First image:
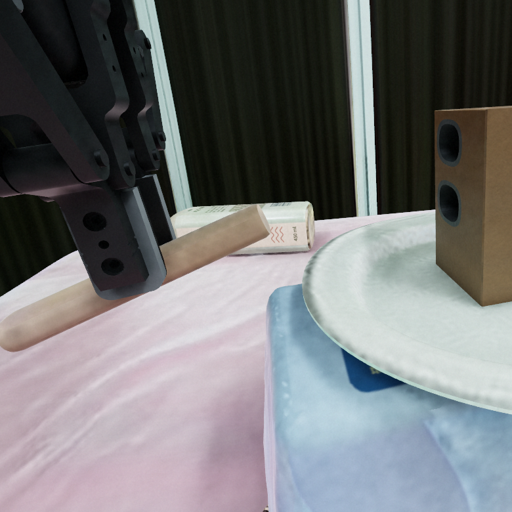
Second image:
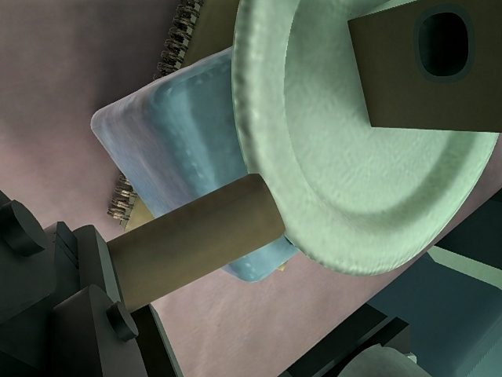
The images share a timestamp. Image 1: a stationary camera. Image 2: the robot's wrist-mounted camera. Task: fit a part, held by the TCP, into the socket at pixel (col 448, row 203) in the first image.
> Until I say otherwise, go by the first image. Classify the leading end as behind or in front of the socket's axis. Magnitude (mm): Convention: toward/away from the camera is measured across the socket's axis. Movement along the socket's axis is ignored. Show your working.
The first image: leading end at (263, 218), socket at (448, 203)
The second image: leading end at (271, 202), socket at (442, 46)
Let g be the gap along the axis, d the offset away from the first image's camera, and s the offset downward in the first image
s ≈ -2.5 mm
In the first image it looks 74.7 mm out along the axis: 0.91 g + 0.41 d = 74.7
In the second image it looks 11.3 mm across the axis (down is positive): -0.99 d - 0.12 s = 11.3
Solving: g = 87.1 mm, d = -11.1 mm
=> 11.1 mm in front
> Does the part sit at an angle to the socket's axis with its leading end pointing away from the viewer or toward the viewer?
toward
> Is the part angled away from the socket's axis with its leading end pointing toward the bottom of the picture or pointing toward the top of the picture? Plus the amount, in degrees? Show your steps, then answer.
Leading end at (263, 218)
50 mm back along its center line: (145, 272)
If it were straight, that would be at (130, 233)
The difference has a component of 40.7 px toward the bottom of the picture
At about 2.56 px/mm, that's 40.7 / 2.56 = 15.9 mm
Its rear end leans asin(15.9 / 50) = 19° that way, so its leading end points toward the top of the picture
=> 19° up
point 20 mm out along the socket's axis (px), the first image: (409, 207)
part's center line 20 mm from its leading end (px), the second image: (200, 237)
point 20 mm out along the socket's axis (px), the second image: (407, 67)
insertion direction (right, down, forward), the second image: [0.78, -0.50, 0.37]
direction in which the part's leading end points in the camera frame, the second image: [0.90, -0.43, 0.07]
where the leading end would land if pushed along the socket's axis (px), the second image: (460, 72)
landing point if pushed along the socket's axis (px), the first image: (457, 196)
